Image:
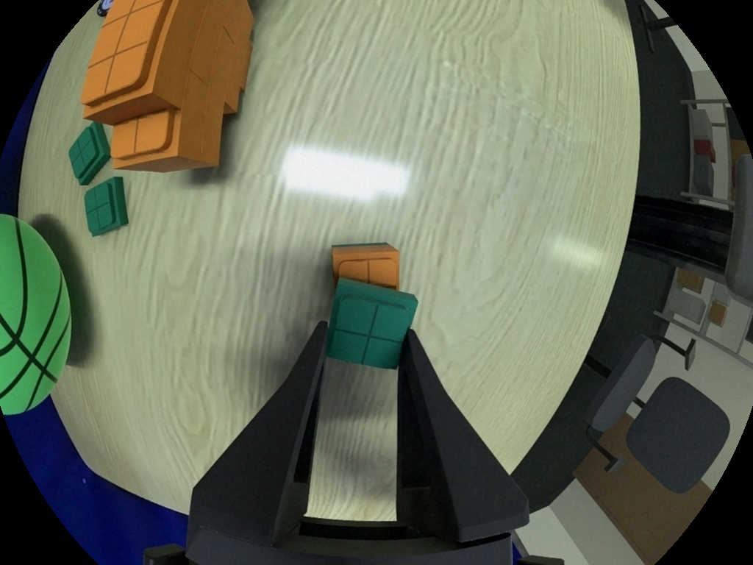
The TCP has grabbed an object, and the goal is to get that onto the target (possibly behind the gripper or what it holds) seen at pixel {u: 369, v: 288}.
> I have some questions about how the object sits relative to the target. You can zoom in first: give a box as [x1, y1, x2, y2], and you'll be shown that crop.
[300, 210, 470, 380]
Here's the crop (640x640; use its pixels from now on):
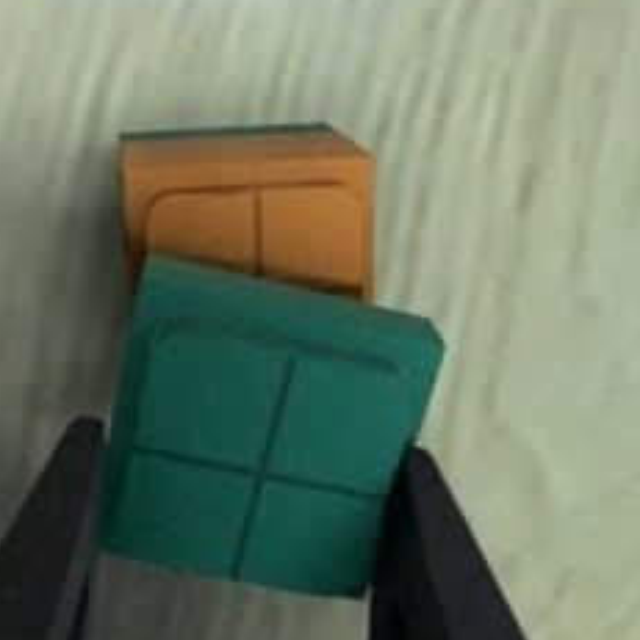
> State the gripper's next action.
Tilt the object's rear end 6.0° to the right and 4.3° further from the camera, pivoting on its leading end. Twist it 15.2° anticlockwise, as seen from its rear end. Move the object 6 mm to the right and 8 mm nearer to the camera. Then slide it straight on.
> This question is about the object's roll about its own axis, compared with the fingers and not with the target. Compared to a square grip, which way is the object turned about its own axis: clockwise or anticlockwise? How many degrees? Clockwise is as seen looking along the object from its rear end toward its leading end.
Clockwise, 7.1°
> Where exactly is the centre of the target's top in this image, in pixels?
[260, 296]
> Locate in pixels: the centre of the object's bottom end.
[257, 417]
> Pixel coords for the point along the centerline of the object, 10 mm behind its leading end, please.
[260, 456]
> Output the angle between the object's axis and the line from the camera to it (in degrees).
23.4°
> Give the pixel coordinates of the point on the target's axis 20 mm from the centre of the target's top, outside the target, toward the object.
[288, 356]
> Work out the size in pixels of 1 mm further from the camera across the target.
7.6
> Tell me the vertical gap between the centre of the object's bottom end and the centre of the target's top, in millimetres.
15 mm
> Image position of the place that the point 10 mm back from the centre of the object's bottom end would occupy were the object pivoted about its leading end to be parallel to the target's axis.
[272, 458]
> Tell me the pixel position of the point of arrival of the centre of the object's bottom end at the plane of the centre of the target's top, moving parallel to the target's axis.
[239, 367]
